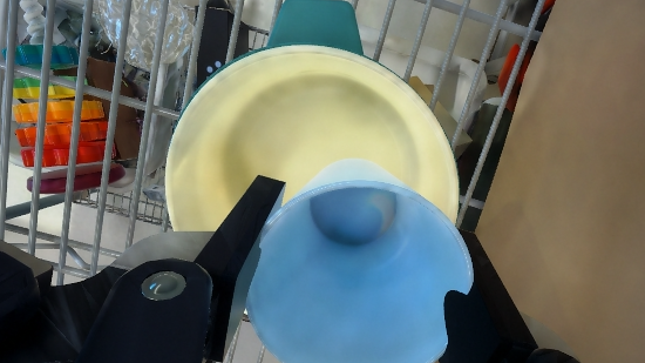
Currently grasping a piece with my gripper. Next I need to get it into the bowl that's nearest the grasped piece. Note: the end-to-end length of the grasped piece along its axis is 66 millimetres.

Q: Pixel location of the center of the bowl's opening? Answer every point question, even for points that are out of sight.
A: (312, 202)
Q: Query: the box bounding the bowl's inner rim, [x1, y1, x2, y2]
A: [171, 53, 452, 326]
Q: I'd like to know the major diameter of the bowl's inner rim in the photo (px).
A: 286 px
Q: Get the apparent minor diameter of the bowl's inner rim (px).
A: 271 px
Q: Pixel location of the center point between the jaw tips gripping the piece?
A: (358, 229)
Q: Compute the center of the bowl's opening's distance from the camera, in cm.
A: 13.5 cm
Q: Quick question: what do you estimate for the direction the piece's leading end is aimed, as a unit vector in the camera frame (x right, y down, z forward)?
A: [-0.01, -0.22, 0.97]
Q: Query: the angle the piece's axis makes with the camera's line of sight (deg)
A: 17°
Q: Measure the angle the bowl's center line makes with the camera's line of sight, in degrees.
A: 18°
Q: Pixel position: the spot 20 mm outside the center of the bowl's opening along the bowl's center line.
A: (306, 218)
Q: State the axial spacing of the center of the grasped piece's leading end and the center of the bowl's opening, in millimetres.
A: 2 mm
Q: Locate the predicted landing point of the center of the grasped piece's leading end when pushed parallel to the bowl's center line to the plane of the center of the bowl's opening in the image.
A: (353, 201)
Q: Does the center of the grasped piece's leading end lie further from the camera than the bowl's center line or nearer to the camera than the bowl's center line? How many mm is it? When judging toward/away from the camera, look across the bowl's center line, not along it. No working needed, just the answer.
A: nearer, 3 mm
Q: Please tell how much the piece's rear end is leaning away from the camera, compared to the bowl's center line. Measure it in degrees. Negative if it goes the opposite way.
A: 0
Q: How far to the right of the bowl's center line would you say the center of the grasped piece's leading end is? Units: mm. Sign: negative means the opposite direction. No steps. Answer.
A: 17
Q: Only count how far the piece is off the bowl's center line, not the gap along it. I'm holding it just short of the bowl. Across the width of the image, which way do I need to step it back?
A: To the left.
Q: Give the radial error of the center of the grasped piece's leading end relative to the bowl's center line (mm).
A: 17 mm
